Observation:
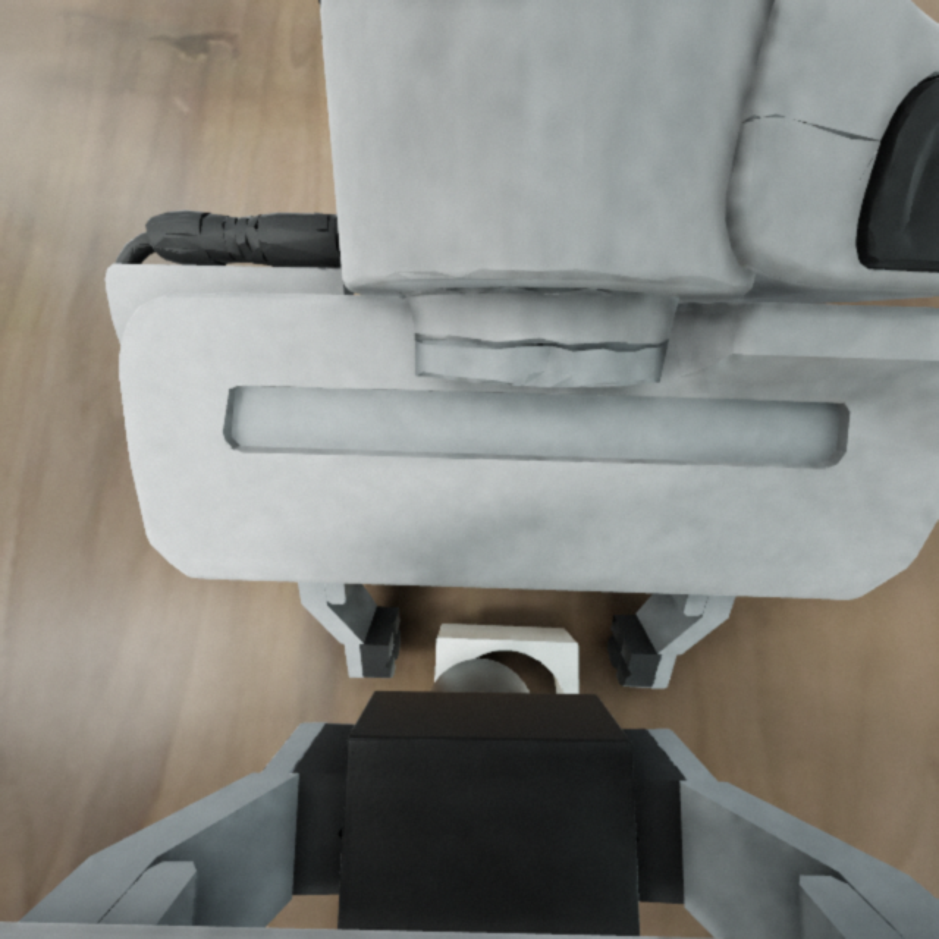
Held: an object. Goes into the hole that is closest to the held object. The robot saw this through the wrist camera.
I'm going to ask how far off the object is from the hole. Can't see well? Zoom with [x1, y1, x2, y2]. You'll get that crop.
[200, 449, 690, 939]
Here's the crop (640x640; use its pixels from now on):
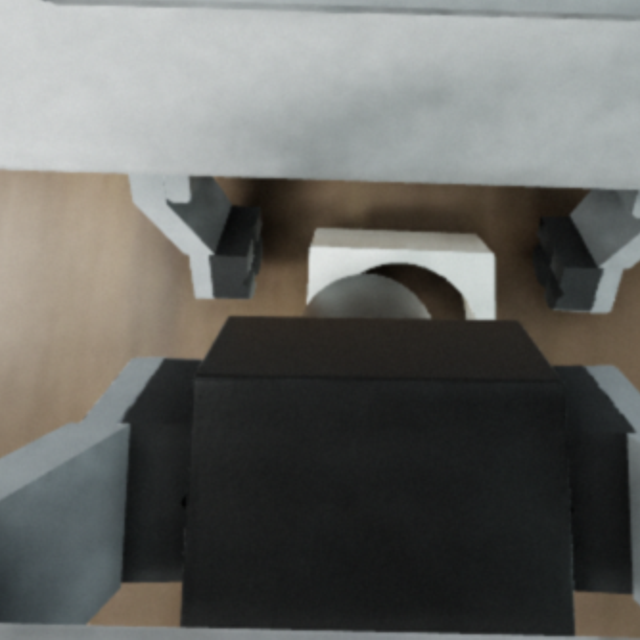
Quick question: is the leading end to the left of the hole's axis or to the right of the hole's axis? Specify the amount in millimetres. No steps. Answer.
8.6 mm left
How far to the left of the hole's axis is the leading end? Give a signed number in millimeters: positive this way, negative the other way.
8.6
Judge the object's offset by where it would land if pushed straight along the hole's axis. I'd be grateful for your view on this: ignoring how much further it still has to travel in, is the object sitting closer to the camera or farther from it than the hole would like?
closer
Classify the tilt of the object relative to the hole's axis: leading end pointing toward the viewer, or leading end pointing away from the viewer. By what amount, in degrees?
1° toward
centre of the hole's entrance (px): [400, 350]
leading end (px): [365, 350]
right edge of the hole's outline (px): [482, 341]
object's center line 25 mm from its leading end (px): [367, 415]
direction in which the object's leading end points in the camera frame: [0.01, 0.14, 0.99]
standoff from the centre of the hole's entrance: 1.4 mm
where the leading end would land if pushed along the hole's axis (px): [365, 347]
